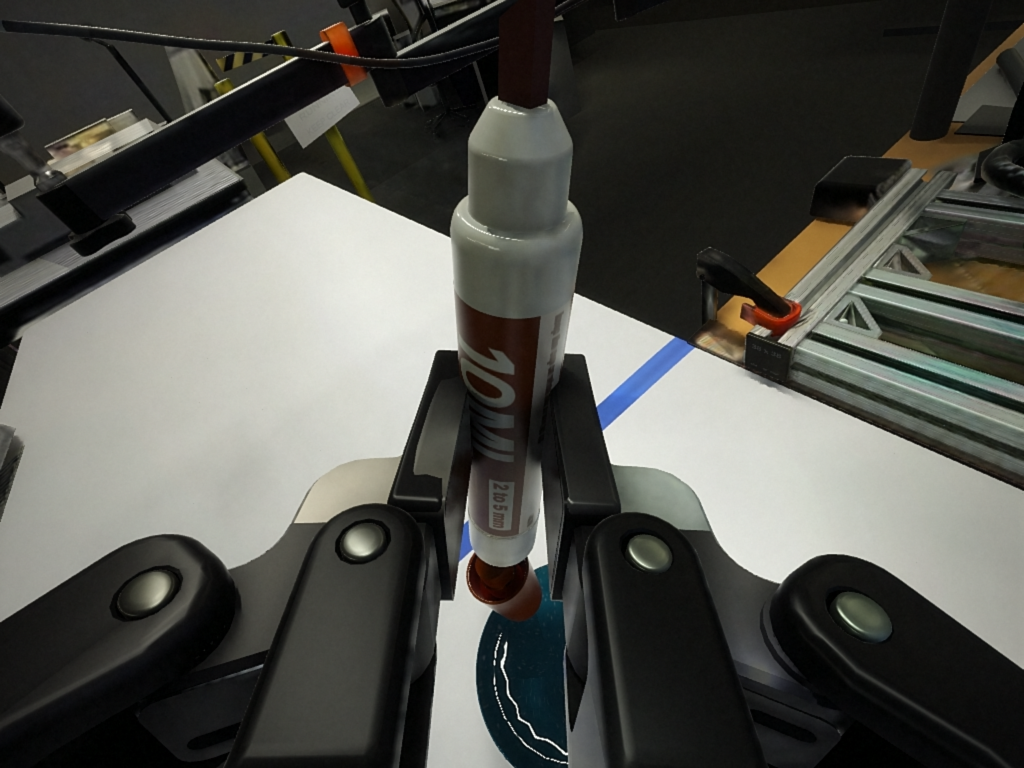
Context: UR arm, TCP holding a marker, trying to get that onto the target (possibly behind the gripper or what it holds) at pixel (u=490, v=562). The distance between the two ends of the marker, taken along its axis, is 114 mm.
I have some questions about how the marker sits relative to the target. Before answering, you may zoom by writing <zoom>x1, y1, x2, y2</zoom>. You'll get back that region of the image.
<zoom>450, 460, 600, 610</zoom>
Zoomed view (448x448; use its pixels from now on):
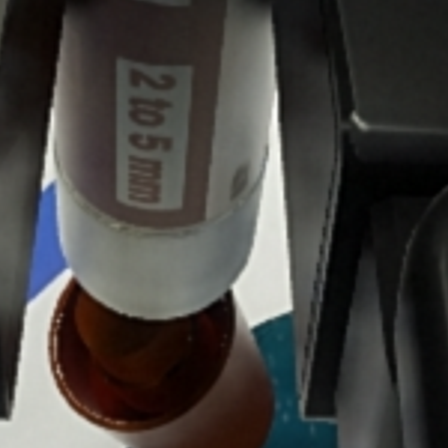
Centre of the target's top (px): (122, 305)
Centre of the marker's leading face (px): (157, 222)
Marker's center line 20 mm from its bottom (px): (162, 111)
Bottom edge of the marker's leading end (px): (155, 321)
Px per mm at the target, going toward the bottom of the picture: 10.8
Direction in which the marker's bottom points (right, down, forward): [-0.04, 0.68, 0.73]
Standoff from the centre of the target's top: 5 mm
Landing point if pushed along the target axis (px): (174, 246)
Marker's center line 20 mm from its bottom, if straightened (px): (80, 116)
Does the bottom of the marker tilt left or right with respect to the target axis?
Left
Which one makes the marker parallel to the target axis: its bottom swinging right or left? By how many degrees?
19 degrees right
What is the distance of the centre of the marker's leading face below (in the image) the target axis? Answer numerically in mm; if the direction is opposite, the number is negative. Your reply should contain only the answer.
-5
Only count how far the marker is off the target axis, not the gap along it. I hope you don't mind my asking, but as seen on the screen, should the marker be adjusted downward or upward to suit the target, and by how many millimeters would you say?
Downward, 5 mm
